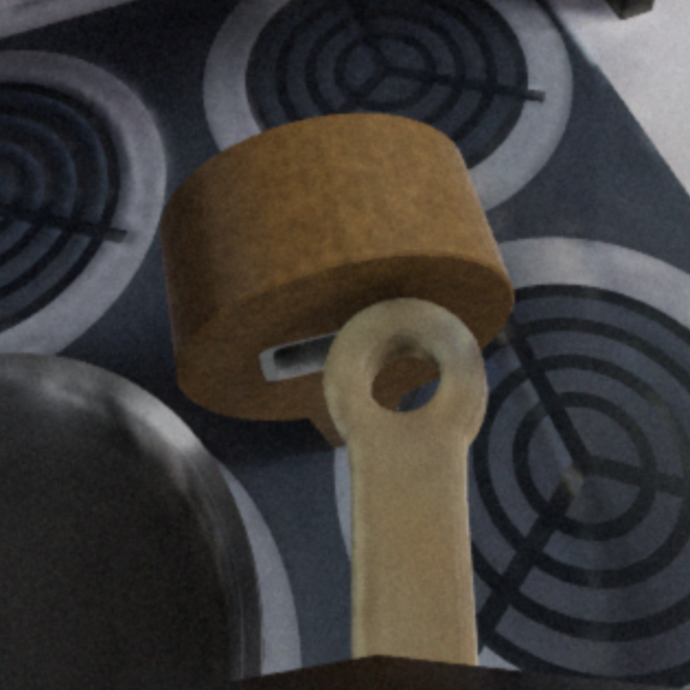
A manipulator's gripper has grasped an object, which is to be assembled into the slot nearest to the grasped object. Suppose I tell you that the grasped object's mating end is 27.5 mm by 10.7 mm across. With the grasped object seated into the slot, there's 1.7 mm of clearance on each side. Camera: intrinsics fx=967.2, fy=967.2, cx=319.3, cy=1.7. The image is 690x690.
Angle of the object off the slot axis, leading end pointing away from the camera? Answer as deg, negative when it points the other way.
2.6
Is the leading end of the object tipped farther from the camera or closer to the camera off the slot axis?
farther
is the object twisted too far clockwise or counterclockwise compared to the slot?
counterclockwise
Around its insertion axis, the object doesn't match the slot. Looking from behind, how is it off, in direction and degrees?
Counter-clockwise by 6.8°
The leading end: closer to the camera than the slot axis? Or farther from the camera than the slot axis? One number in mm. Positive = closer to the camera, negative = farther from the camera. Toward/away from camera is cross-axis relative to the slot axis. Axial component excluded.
20
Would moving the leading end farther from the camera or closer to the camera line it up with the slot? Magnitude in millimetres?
20 mm farther
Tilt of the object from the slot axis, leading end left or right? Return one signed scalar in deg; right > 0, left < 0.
14.1
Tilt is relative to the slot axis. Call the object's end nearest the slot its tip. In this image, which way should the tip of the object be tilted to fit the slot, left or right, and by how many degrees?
Left, 14.1 degrees
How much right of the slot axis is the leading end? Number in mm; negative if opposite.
12
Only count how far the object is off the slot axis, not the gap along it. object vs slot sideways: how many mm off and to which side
12 mm, right
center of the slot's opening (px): (350, 346)
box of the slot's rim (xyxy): [273, 315, 424, 375]
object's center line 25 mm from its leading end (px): (408, 451)
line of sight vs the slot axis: 67.0°
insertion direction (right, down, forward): [-0.22, -0.71, 0.67]
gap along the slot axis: 4 mm
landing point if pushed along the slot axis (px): (397, 285)
